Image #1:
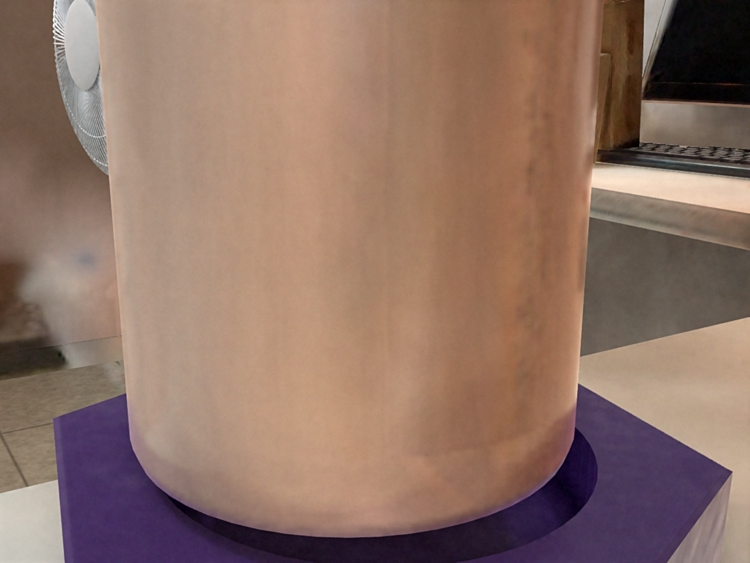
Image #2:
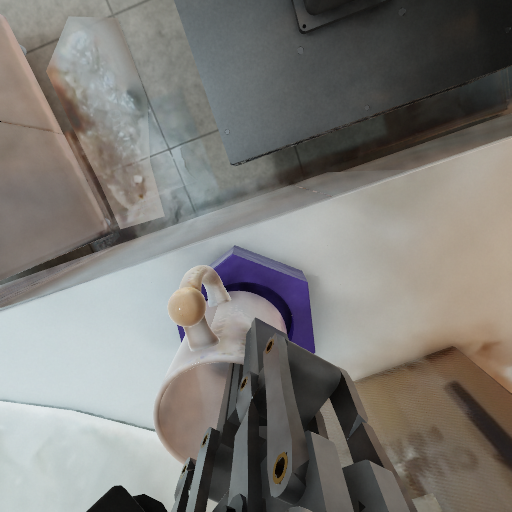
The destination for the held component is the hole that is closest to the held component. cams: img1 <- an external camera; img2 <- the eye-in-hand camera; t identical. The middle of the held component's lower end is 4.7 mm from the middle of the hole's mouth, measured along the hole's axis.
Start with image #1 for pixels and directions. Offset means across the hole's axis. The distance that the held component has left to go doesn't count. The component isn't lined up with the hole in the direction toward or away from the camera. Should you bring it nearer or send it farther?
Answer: Farther

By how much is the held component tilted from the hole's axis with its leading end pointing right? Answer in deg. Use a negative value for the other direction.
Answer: 1

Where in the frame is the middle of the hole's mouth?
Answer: (376, 440)

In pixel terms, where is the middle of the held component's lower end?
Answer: (353, 427)

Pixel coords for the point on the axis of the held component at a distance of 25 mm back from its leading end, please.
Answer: (353, 302)

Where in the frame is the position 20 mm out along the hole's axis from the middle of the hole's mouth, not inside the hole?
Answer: (378, 345)

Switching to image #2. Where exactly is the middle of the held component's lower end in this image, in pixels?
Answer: (238, 333)

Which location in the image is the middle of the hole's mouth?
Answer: (245, 327)

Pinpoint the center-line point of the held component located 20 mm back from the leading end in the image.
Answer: (237, 346)

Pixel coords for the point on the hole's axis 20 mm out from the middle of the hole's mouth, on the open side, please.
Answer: (244, 340)

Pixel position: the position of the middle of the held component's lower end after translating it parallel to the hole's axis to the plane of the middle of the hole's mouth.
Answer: (239, 330)

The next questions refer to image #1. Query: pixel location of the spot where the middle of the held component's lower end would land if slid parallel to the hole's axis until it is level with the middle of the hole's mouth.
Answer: (353, 449)
